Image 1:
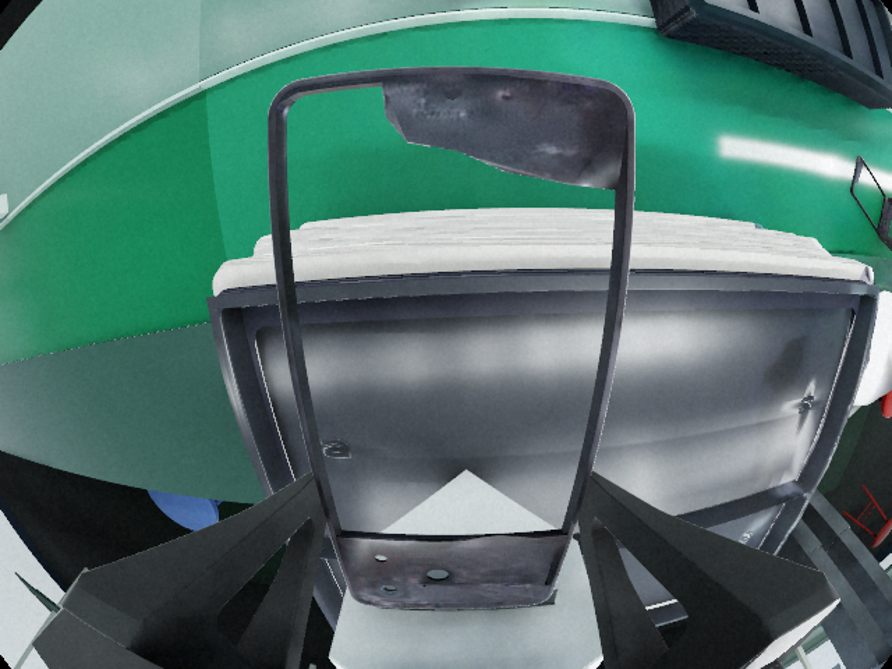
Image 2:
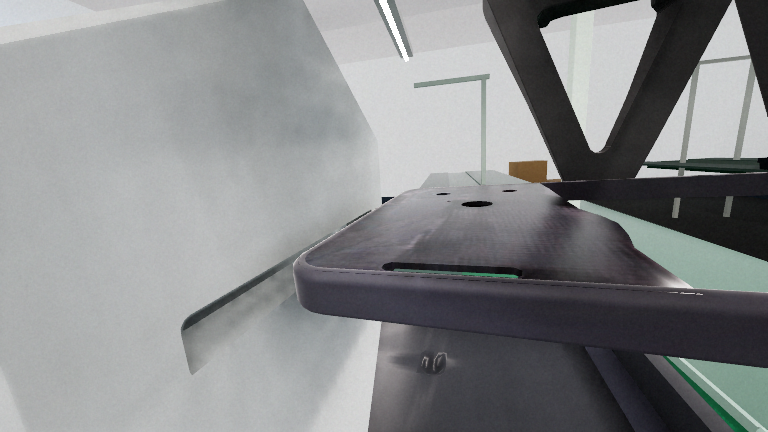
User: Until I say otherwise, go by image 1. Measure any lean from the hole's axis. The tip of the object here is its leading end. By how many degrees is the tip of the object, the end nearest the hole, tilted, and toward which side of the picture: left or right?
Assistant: 3° to the left
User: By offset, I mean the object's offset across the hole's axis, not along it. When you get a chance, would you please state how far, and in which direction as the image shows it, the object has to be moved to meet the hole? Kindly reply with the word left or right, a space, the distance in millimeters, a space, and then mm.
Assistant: right 6.7 mm
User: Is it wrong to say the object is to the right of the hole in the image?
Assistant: Yes
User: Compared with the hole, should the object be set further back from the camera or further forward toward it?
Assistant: Further back
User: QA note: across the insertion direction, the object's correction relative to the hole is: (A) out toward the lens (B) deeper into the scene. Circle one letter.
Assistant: B
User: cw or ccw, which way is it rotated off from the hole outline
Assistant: ccw
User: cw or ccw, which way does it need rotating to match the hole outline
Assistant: cw
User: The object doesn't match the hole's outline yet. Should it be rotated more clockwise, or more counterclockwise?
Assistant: It should be rotated more clockwise.
